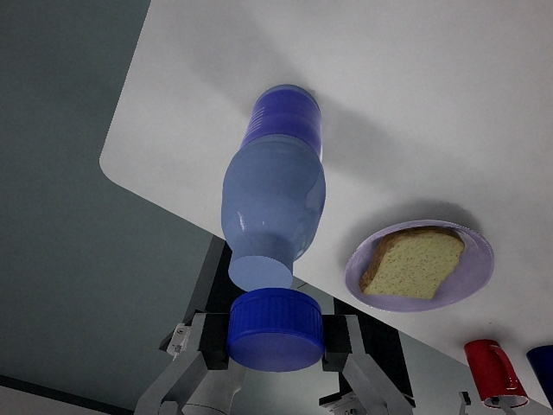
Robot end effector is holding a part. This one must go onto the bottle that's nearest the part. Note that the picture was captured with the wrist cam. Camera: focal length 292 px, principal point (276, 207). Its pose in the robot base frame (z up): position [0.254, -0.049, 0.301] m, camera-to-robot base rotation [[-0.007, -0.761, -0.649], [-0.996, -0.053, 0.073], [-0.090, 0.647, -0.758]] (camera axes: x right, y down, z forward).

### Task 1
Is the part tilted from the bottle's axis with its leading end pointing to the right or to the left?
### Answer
Left
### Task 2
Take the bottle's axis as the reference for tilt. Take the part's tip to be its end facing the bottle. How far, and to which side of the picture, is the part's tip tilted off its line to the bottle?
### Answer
4° to the left
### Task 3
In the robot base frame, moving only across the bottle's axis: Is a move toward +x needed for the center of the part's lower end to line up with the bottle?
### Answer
No
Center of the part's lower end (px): (276, 313)
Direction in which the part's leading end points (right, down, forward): [0.03, -0.65, 0.76]
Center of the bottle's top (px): (260, 277)
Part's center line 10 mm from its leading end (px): (275, 335)
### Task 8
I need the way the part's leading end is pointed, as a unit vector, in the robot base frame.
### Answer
[0.00, 0.06, -1.00]
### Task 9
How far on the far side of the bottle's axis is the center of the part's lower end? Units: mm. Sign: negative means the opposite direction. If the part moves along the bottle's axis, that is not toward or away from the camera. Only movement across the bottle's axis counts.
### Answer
-9
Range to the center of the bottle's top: 16.0 cm
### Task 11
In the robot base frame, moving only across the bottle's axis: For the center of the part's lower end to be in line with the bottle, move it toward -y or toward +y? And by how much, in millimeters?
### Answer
11 mm +y
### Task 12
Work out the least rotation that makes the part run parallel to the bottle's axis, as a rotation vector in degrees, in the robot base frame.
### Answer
[-4, 0, 0]
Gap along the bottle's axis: 25 mm
